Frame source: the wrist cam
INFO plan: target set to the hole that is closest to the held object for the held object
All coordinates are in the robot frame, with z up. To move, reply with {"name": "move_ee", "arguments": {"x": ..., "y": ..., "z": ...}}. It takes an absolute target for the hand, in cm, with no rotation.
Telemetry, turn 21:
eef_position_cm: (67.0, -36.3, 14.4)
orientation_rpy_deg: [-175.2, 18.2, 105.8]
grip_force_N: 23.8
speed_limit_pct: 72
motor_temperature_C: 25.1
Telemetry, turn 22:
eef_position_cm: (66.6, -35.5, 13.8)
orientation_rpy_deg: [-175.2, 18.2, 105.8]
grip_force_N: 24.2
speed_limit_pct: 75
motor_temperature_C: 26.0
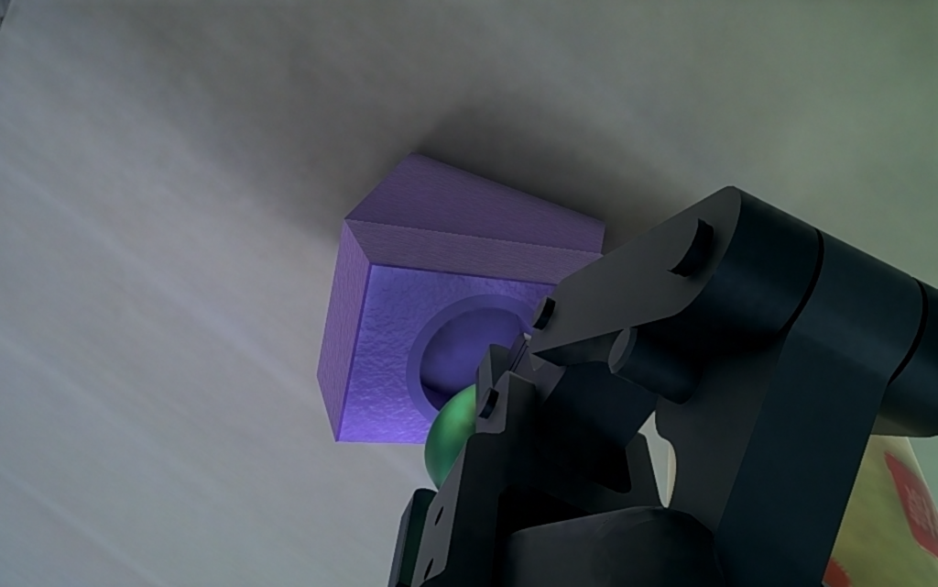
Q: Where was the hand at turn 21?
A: (67.0, -36.3, 14.4)
